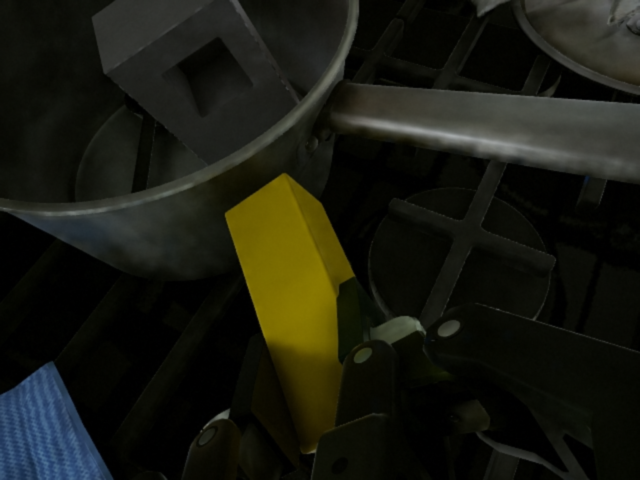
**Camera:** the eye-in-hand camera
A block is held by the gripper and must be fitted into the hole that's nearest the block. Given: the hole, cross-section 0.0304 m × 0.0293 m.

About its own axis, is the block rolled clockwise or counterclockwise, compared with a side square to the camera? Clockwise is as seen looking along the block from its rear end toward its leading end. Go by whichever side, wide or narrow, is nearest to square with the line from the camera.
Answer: Counterclockwise
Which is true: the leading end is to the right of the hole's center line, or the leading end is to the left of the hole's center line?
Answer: Right
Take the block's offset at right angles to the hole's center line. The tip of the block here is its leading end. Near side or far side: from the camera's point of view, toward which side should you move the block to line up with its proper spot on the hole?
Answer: Near side
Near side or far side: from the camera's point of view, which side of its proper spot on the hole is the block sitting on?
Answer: Far side
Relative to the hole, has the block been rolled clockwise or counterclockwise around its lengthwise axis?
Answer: Counterclockwise
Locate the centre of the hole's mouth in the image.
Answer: (209, 80)
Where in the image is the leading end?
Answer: (274, 207)
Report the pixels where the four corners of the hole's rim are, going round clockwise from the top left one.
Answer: (159, 75), (218, 35), (254, 85), (202, 118)
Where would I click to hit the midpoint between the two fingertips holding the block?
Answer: (321, 333)
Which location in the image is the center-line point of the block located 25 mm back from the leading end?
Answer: (296, 263)
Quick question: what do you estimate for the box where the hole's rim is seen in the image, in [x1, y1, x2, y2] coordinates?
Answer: [159, 35, 254, 118]
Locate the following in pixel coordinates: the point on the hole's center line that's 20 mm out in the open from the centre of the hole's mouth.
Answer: (221, 110)
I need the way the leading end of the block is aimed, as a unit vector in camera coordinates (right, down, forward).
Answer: [-0.35, -0.80, 0.49]
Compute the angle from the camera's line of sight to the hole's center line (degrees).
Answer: 39
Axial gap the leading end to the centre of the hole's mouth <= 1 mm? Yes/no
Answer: No
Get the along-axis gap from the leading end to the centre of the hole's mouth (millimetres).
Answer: 73
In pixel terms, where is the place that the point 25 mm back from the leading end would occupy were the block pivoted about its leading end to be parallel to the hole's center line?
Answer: (297, 263)
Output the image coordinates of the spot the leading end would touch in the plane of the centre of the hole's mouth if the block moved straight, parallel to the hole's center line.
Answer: (222, 81)
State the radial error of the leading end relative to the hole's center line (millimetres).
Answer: 6
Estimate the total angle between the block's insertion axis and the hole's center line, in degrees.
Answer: 1
